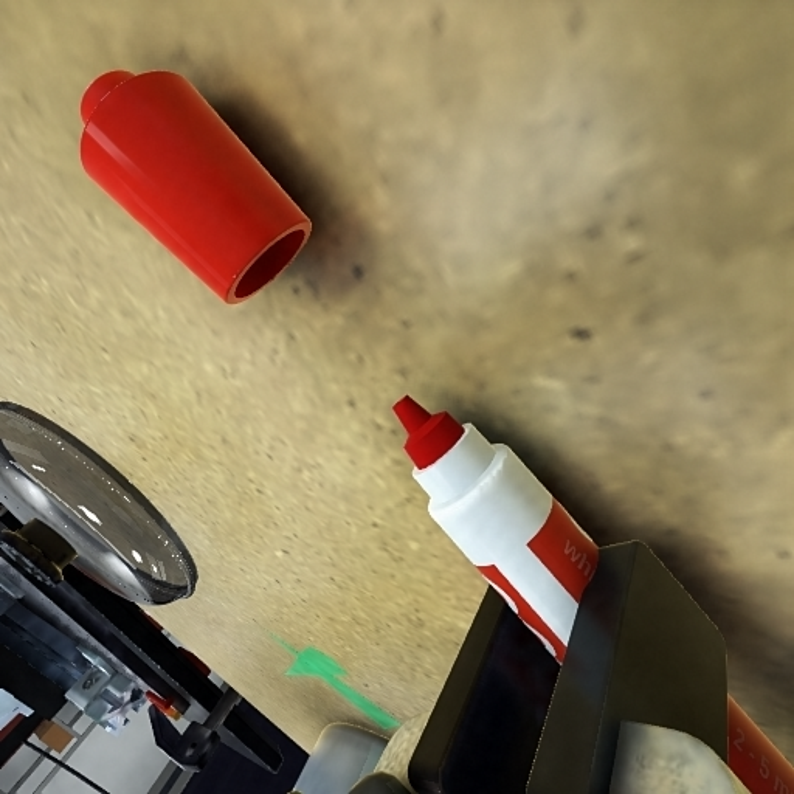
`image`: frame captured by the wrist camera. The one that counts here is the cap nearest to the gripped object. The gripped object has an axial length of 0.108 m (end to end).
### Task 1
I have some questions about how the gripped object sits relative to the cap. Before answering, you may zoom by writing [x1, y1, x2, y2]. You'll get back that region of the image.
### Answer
[200, 90, 600, 490]
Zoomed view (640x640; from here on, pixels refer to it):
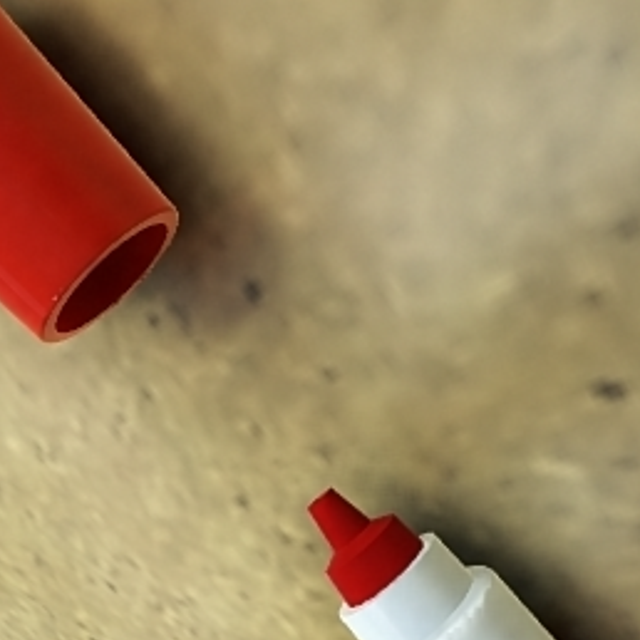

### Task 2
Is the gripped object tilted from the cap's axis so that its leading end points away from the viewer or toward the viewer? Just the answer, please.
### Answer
Away

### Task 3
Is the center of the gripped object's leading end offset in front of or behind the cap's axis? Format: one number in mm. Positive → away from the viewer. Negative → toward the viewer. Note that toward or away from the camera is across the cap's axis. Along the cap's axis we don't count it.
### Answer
3

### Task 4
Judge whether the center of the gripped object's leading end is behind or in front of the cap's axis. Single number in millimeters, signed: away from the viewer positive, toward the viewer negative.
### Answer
3

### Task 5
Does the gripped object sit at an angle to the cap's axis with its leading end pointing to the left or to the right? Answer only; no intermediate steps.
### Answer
Right

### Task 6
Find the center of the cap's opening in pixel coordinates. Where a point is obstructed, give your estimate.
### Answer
(112,279)

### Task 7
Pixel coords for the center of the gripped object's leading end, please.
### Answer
(318,498)

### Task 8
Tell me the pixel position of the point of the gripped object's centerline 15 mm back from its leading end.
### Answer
(419,611)

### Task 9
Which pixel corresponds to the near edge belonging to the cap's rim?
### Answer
(97,263)

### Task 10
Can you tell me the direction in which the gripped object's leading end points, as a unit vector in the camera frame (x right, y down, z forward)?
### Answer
[-0.66, -0.75, -0.05]

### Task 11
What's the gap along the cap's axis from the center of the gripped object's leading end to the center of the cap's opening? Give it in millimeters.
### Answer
27 mm

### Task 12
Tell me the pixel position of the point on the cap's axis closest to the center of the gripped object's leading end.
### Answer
(325,498)

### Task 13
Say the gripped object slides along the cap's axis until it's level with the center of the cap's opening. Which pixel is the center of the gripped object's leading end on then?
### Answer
(115,289)
